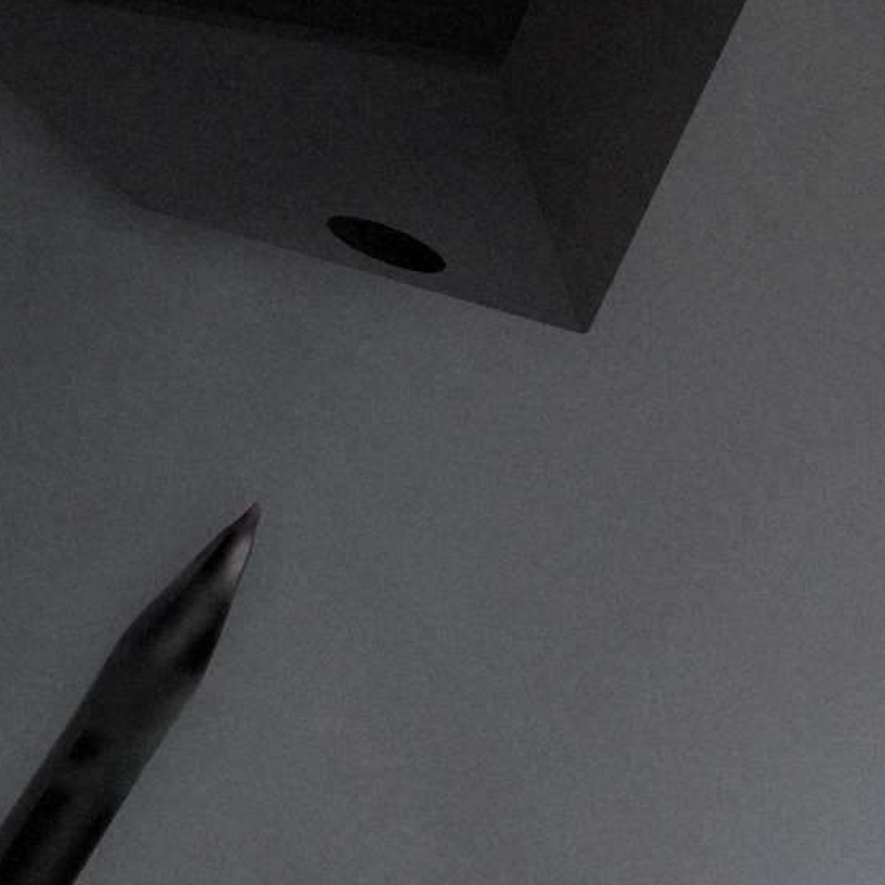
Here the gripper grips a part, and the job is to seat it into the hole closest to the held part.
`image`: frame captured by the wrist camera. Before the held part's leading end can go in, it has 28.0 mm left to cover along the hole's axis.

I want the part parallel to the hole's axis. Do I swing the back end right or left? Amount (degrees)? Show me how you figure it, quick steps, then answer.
Leading end at (260, 504)
30 mm back along its center line: (106, 742)
If it were straight, that would be at (143, 763)
The difference has a component of 42.2 px left
At about 9.42 px/mm, that's 42.2 / 9.42 = 4.5 mm
Its back end leans asin(4.5 / 30) = 9° that way, so its leading end points right
So: 9° right
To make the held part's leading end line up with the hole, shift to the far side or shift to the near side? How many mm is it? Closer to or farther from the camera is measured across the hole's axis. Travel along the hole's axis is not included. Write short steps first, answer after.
Leading end at (260, 504), hole at (385, 245)
Gap along the axis ≈ 28.0 mm
Pushed straight in, it lands at (374, 249)
Its miss has a component of 8.3 px to the far side
Scale that way ≈ 2.76 px/mm
Offset = 8.3 / 2.76 = 3.0 mm
So: 3.0 mm to the near side
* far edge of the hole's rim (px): (378, 260)
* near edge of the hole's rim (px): (393, 227)
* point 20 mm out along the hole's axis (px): (300, 433)
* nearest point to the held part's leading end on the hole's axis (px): (266, 506)
